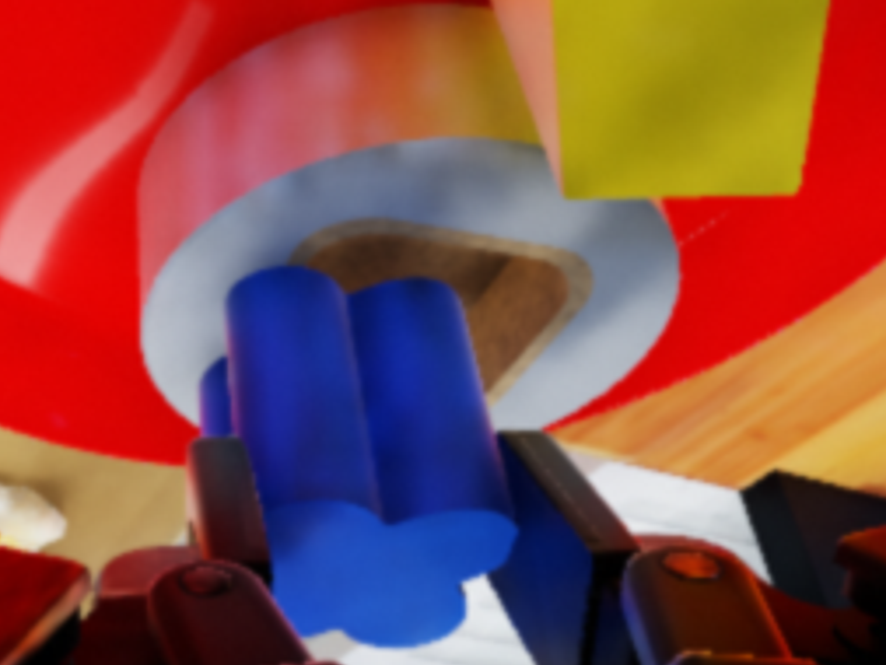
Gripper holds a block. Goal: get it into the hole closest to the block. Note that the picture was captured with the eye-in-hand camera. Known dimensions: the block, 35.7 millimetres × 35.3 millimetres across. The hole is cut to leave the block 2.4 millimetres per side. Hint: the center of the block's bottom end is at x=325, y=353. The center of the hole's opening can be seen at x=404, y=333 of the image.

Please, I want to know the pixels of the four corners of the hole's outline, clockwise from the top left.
x=330, y=221, x=596, y=269, x=462, y=422, x=233, y=389

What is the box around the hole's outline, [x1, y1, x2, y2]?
[233, 221, 596, 422]

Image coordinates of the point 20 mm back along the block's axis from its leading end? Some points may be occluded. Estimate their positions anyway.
x=342, y=461

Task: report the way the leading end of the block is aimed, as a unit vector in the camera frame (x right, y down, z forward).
[-0.03, -0.78, 0.63]

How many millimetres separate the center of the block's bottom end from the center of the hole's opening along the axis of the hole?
1.8 mm

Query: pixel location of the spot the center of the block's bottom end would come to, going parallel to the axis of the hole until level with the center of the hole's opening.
x=324, y=344

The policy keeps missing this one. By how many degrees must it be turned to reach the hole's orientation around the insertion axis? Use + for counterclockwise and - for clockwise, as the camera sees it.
-6°

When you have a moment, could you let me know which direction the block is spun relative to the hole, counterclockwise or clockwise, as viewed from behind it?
Counterclockwise

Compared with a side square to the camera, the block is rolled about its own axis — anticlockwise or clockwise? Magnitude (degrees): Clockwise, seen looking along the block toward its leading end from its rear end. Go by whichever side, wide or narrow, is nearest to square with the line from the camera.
clockwise, 21°

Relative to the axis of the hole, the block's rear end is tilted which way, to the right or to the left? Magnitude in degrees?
right, 1°

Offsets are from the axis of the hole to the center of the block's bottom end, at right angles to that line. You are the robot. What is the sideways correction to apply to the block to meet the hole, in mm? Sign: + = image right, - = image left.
+11.9 mm

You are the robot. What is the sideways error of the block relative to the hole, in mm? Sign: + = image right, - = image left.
-11.9 mm

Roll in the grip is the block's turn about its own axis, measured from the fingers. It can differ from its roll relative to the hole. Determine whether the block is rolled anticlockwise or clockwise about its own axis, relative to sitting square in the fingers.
clockwise

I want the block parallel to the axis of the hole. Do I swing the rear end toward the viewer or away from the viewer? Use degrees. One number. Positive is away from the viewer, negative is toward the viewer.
5

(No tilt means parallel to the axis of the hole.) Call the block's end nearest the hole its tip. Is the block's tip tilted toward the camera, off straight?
No.

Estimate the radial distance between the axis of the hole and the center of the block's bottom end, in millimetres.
11.9 mm
